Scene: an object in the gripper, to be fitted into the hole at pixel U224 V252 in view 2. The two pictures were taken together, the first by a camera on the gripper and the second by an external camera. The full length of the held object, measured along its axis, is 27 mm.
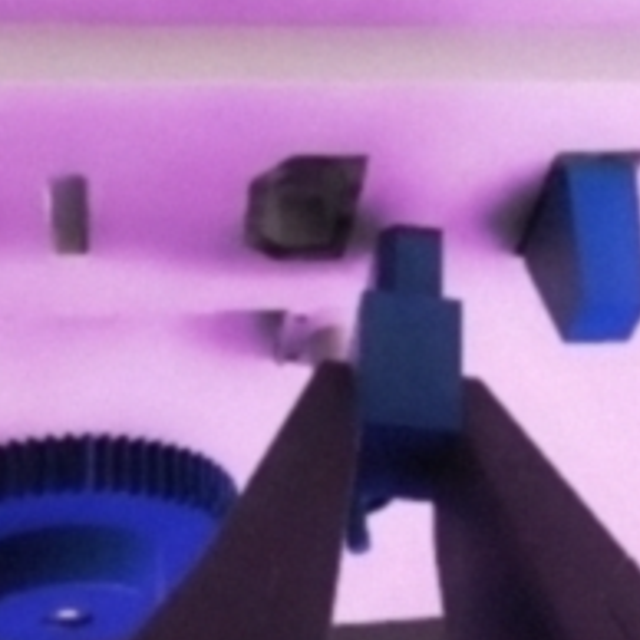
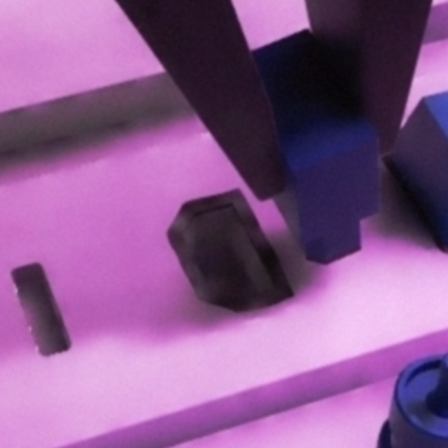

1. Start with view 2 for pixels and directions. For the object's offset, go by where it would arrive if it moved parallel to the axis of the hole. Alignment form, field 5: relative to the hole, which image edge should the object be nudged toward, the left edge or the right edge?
Left edge
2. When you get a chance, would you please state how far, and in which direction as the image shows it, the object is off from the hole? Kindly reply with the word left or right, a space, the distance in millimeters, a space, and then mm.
right 12.8 mm
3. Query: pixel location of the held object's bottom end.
(313, 218)
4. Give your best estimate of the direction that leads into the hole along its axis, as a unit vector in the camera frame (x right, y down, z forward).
[0.00, 0.57, 0.82]
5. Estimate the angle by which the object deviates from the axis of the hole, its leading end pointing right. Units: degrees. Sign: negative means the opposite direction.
8
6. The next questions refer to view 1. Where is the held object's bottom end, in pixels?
(402, 259)
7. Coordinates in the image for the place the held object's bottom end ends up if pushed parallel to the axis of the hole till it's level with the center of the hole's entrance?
(396, 222)
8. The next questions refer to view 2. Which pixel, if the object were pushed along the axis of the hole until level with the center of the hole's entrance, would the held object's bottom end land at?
(310, 244)
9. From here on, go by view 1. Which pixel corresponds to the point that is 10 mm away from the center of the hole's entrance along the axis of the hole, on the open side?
(309, 279)
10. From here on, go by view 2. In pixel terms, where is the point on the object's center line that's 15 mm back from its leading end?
(306, 154)
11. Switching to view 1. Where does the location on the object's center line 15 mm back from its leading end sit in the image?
(398, 369)
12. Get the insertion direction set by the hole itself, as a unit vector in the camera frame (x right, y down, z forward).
[-0.12, -0.74, 0.66]
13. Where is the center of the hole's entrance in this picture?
(301, 211)
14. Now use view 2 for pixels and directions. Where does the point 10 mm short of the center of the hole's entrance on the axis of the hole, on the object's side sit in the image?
(225, 207)
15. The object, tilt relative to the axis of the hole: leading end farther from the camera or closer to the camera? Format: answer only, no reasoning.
Farther
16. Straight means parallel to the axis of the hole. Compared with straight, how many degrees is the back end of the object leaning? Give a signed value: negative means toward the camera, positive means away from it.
-7°
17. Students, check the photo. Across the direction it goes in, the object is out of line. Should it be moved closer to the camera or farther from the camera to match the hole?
Closer
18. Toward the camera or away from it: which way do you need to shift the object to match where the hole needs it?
Toward
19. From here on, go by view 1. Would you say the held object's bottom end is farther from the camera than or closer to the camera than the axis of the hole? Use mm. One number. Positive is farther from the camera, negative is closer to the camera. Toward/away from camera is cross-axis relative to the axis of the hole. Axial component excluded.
5.6
